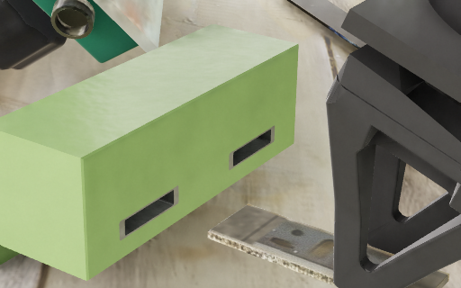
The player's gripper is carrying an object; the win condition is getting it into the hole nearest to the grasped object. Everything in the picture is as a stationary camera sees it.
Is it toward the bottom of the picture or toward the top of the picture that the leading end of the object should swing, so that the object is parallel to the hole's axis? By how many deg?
0.7 degrees down
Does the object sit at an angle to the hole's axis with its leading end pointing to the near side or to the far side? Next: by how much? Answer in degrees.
0.3 degrees to the near side
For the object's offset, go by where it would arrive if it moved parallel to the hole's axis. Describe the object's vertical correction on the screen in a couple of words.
Move it down
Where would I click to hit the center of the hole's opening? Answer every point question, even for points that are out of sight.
(150, 212)
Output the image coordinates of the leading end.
(228, 220)
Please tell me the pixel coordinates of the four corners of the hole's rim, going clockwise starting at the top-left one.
(124, 220), (173, 189), (173, 204), (125, 236)
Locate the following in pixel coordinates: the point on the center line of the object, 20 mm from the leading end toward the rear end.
(274, 237)
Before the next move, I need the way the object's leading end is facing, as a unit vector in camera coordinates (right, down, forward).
[-0.83, -0.26, 0.49]
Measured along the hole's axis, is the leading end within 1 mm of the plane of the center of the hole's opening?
no
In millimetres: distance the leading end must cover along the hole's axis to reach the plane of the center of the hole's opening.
33.1 mm
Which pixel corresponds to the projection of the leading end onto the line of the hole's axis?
(221, 237)
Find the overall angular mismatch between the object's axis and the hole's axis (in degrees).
0.8
